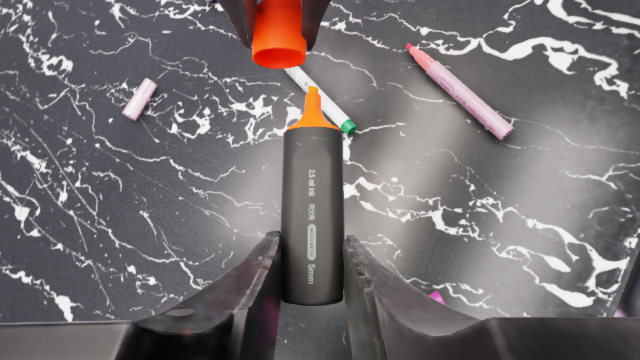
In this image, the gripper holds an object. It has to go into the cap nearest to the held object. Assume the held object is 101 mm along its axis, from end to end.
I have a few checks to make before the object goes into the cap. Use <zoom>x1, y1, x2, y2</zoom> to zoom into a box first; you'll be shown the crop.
<zoom>220, 0, 410, 190</zoom>
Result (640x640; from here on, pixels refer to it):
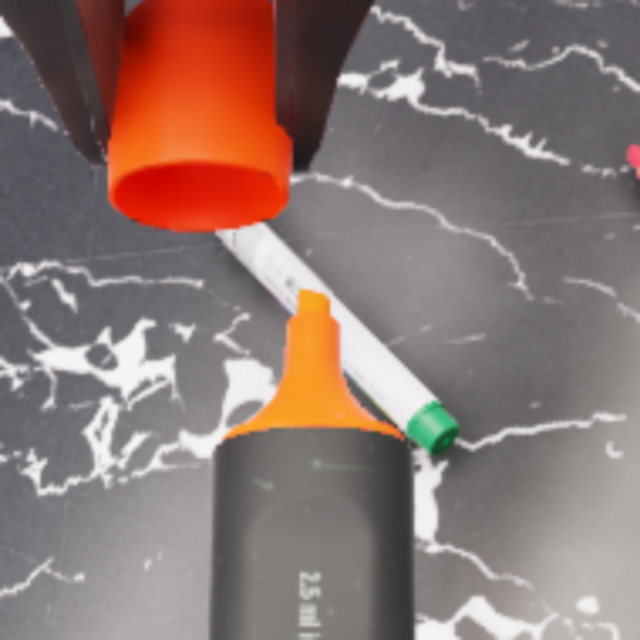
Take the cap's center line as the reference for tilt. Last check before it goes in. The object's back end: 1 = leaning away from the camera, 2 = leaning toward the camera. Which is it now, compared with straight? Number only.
2
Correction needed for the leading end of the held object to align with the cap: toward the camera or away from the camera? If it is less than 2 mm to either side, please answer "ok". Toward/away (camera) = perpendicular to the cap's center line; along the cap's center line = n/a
ok
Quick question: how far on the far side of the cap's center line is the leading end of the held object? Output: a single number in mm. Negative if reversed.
+0.6
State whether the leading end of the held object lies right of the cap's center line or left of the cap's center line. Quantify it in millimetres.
right, 17.1 mm
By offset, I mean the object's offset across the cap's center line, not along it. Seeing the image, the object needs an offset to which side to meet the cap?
The left
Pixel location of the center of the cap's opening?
[198, 197]
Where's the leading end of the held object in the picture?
[313, 288]
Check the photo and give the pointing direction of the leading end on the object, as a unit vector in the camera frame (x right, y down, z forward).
[0.00, -0.93, 0.36]
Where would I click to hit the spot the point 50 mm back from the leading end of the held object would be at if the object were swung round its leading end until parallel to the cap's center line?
[310, 618]
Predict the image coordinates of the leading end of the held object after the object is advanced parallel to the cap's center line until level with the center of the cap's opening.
[314, 206]
